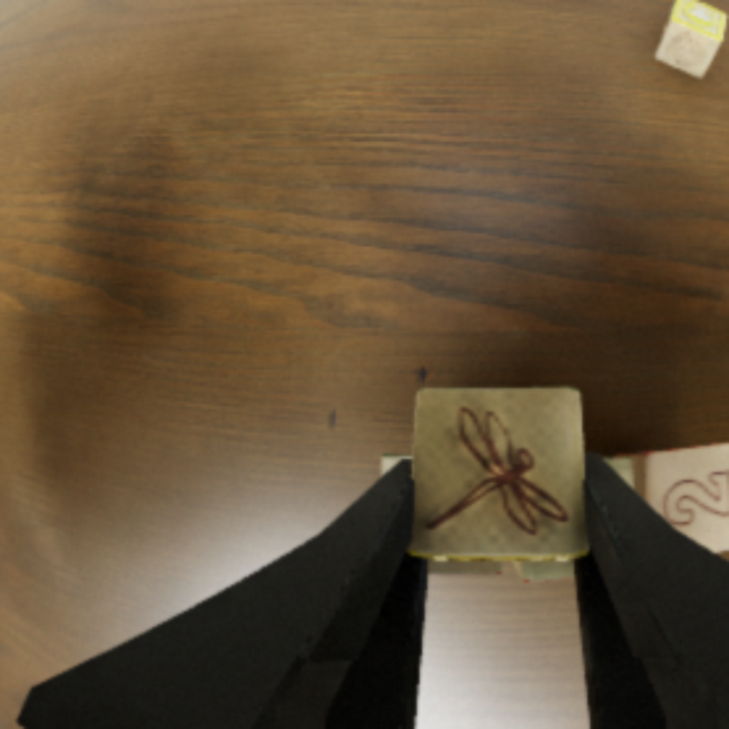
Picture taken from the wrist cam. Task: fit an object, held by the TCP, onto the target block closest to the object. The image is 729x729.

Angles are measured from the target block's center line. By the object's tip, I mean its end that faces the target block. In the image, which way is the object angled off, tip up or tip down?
Tip down
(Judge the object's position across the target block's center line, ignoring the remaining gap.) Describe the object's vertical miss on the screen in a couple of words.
Too far up
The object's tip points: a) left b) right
b
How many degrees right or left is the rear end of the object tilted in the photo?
5° left.
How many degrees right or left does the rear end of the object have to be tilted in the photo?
5° right.
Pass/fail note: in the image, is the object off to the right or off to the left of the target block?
Off to the right
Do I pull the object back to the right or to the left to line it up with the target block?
left
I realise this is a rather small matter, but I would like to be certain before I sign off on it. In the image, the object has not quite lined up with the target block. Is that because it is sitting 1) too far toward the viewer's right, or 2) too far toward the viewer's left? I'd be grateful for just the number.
1
